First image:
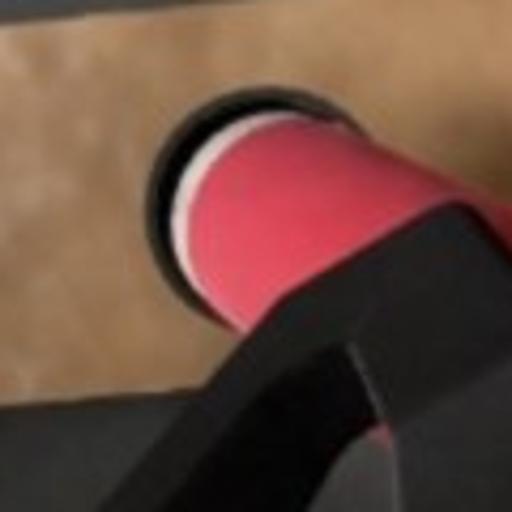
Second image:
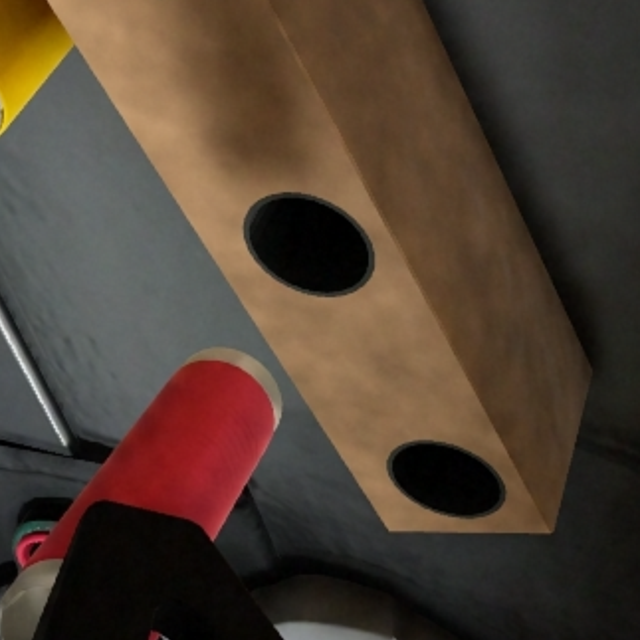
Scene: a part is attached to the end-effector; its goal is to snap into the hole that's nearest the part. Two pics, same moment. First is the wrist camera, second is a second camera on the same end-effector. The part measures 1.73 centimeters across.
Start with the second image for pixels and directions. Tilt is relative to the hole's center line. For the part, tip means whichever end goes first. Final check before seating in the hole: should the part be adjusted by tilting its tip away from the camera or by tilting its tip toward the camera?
It should be adjusted by tilting its tip 20.8° toward the camera.
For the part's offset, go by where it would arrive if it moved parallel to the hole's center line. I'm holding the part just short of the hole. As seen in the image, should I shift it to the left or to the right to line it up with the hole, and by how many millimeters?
To the right, 0.6 mm
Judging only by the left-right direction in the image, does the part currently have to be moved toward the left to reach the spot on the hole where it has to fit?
No
